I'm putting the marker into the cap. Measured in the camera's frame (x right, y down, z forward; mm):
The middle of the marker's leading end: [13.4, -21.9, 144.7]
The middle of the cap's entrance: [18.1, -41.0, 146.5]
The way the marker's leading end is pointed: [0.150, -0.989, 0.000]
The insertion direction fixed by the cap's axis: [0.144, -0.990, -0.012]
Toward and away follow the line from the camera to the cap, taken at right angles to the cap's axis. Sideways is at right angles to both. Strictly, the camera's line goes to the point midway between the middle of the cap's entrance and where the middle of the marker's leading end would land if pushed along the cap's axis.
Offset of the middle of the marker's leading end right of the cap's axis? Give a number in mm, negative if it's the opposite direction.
-2
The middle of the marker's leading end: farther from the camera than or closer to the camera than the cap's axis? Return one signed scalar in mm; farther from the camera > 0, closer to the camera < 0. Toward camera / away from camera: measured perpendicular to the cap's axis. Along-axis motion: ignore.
-2
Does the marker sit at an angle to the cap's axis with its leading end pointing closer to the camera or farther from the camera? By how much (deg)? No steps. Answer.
0.7 degrees farther
